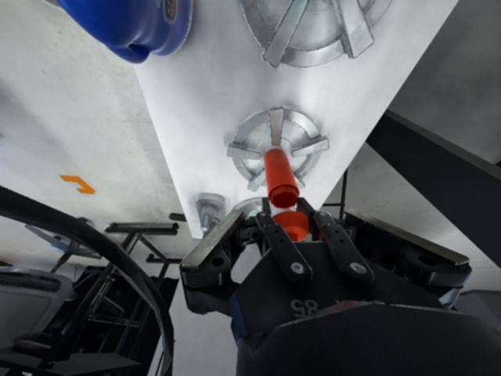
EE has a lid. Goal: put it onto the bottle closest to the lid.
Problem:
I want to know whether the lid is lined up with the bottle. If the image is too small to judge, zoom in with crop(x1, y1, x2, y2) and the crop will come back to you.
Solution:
crop(250, 150, 350, 250)
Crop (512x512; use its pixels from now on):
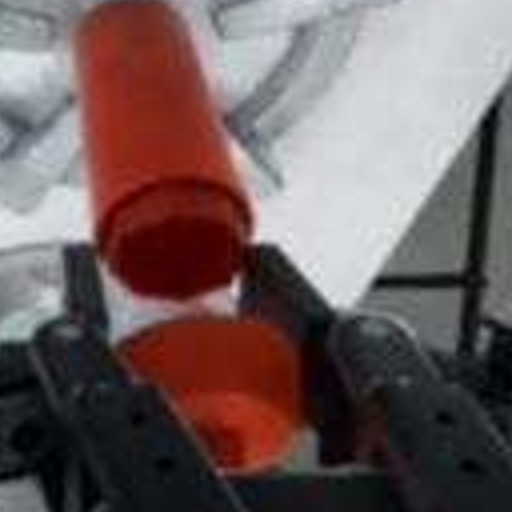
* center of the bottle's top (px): (178, 262)
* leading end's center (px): (194, 373)
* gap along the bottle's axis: 30.5 mm
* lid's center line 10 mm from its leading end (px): (203, 424)
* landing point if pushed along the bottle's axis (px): (174, 245)
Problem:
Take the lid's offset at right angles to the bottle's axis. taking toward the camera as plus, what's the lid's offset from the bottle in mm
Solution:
+5.4 mm
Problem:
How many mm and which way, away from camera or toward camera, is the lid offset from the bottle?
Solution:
5.4 mm toward the camera.
